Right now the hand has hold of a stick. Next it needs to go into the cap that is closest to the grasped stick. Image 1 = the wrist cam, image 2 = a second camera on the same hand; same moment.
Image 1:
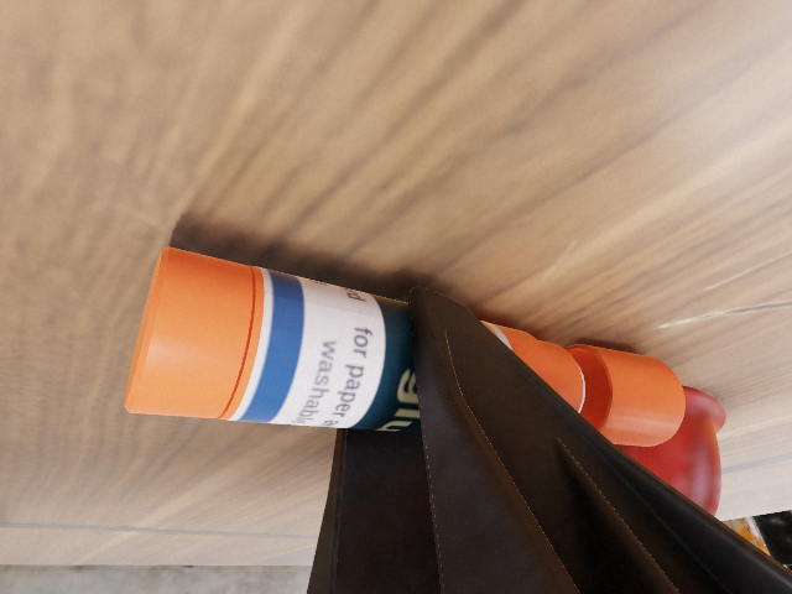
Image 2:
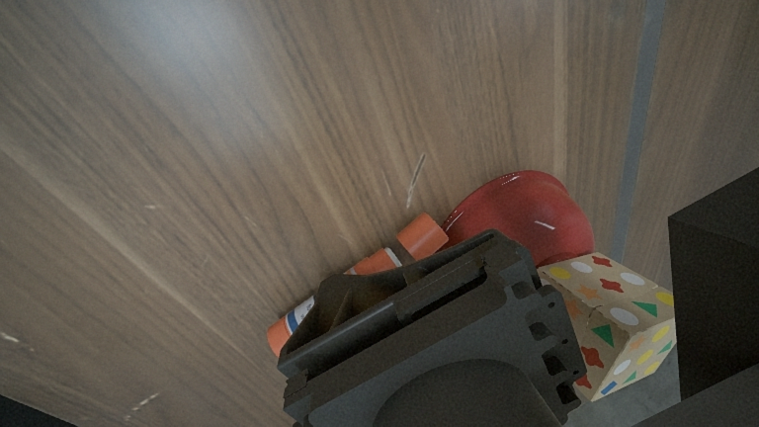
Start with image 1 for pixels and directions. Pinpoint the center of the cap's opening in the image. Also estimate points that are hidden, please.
[575, 391]

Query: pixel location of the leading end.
[552, 389]

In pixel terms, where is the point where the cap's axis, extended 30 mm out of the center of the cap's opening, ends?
[480, 379]

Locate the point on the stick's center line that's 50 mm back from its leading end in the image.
[389, 364]

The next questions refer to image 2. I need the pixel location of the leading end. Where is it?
[396, 258]

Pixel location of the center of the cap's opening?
[408, 249]

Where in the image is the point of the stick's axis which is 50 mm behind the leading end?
[336, 302]

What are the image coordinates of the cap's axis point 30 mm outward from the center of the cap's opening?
[376, 277]

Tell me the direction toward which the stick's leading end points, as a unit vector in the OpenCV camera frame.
[0.81, -0.57, 0.11]

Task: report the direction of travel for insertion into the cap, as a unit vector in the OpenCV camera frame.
[0.75, -0.66, -0.05]

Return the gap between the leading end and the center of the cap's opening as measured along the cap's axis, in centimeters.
1.00 cm

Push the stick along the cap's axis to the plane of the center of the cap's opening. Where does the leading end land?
[407, 249]

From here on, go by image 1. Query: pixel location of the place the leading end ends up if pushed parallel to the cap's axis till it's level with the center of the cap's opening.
[582, 393]

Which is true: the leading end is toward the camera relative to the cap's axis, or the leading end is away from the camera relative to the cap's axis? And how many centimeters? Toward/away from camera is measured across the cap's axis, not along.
Toward, 0.27 cm

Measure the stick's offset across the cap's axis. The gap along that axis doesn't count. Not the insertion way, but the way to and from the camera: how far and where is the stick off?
2.7 mm too close to the camera

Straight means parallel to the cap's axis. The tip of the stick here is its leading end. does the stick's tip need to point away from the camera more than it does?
no

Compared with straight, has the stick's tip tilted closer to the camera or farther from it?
Farther from the camera.
